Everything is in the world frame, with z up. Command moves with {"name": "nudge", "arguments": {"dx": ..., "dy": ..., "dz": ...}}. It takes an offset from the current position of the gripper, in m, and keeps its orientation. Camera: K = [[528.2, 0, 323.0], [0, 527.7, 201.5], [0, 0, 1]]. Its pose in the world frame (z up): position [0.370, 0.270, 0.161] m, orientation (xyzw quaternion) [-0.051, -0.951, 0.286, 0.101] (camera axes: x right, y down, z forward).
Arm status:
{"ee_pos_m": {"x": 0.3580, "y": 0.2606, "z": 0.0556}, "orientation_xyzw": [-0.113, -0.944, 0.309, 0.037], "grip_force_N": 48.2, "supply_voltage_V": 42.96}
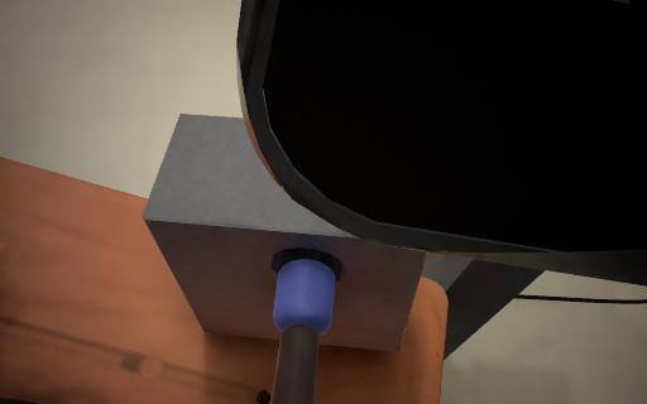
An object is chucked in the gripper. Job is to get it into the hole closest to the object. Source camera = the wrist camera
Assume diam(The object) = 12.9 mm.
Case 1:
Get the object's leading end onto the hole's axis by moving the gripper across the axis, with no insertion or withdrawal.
{"name": "nudge", "arguments": {"dx": 0.0001, "dy": 0.0000, "dz": 0.0005}}

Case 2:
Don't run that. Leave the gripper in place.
{"name": "nudge", "arguments": {"dx": 0.0000, "dy": 0.0000, "dz": 0.0000}}
